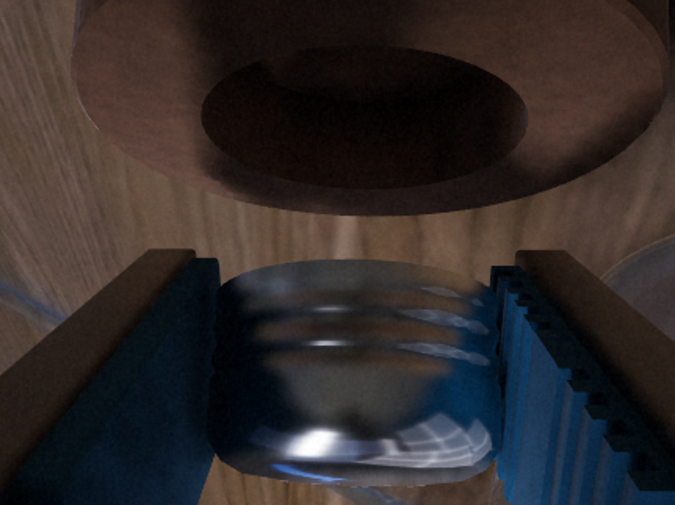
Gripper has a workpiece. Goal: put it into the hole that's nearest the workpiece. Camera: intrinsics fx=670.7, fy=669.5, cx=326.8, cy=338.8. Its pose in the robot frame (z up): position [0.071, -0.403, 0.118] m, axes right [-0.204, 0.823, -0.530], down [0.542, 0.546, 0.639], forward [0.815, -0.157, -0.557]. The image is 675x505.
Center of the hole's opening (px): [362, 134]
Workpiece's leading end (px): [356, 307]
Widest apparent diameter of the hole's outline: 328 px
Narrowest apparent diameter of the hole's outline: 144 px
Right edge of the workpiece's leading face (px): [496, 311]
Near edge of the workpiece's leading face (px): [357, 258]
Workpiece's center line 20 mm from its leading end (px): [351, 475]
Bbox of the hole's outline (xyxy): [200, 45, 528, 189]
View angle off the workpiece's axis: 74°
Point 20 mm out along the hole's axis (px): [356, 311]
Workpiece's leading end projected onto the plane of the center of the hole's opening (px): [361, 165]
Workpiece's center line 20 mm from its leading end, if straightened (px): [350, 475]

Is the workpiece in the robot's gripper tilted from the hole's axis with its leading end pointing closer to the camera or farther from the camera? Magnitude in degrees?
Farther, 6°

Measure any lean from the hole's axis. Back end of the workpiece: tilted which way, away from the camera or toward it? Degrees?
Toward the camera, 6°

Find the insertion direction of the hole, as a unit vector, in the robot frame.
[-0.44, -0.53, -0.72]

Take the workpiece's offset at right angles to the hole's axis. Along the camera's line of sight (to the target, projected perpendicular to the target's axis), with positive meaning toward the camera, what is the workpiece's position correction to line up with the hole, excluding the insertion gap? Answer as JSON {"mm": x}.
{"mm": 9}

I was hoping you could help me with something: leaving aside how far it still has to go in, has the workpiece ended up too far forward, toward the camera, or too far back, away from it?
back

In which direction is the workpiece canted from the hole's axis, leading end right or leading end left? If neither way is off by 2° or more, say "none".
none

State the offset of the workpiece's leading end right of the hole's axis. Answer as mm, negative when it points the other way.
0

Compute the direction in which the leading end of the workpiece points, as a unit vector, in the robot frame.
[-0.34, -0.54, -0.77]
